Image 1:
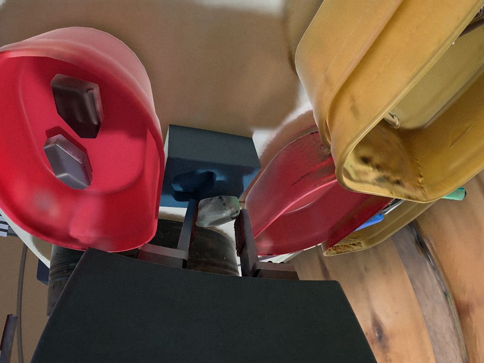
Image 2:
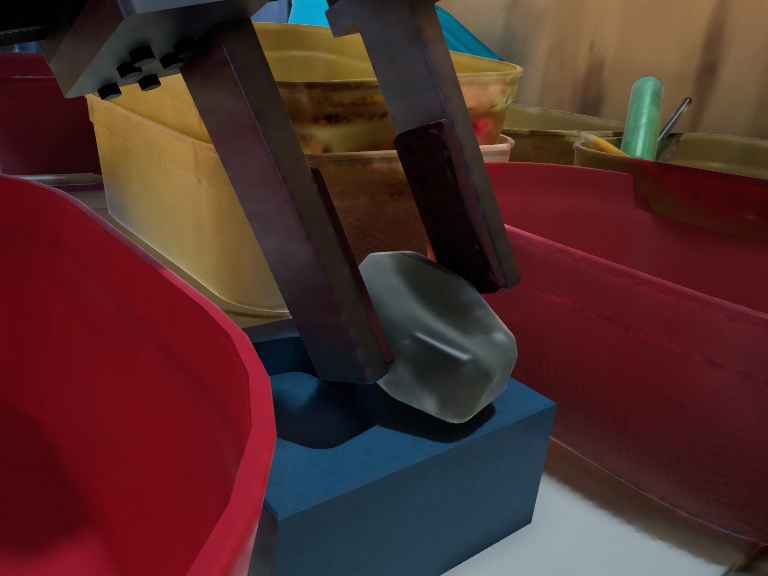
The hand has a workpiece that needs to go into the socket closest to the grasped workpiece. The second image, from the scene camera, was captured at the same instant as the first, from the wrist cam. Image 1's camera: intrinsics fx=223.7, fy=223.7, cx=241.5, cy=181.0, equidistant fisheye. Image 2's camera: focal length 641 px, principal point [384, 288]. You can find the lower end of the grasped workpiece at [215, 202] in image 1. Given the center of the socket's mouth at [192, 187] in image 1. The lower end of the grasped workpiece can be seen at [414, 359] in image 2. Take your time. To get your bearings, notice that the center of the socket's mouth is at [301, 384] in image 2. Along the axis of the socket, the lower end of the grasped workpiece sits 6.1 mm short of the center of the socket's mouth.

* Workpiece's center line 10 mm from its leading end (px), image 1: [216, 213]
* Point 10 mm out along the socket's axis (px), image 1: [193, 198]
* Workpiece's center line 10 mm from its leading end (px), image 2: [427, 322]
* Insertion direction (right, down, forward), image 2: [-0.09, 0.93, 0.35]
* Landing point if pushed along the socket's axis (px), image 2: [411, 382]
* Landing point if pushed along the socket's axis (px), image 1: [214, 196]

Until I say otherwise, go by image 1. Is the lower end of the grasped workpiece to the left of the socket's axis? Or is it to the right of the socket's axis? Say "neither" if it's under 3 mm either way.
Right

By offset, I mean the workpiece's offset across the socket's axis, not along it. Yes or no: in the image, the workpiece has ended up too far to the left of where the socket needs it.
No

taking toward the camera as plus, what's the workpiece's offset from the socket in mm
-18 mm

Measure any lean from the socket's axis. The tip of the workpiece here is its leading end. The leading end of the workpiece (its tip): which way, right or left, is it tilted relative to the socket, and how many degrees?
Right, 2°

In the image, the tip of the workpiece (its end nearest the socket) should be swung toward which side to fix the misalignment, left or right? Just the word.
left

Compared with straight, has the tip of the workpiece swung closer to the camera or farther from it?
closer

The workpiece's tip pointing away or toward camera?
toward

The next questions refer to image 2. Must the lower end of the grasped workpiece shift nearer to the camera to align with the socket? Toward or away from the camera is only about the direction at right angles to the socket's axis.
Yes

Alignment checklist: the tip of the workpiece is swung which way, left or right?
left

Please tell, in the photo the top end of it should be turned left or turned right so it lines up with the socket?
left

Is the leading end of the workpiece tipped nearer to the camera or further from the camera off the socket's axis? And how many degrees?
Further, 8°

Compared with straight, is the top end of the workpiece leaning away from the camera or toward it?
Toward
